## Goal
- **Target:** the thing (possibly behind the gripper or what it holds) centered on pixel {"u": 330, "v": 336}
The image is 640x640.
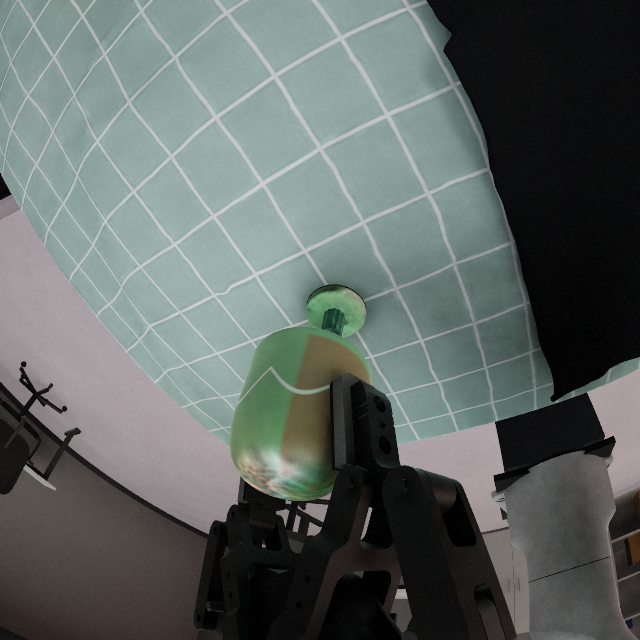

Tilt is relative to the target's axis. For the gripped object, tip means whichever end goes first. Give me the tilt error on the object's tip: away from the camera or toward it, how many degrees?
Away from the camera, 3°
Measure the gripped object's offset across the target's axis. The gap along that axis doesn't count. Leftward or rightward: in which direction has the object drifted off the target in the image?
Leftward
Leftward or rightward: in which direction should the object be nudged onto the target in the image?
Rightward
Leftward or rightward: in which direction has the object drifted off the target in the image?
Leftward
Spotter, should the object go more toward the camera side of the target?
No
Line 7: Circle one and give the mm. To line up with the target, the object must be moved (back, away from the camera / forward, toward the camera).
Back, away from the camera, 3.4 mm
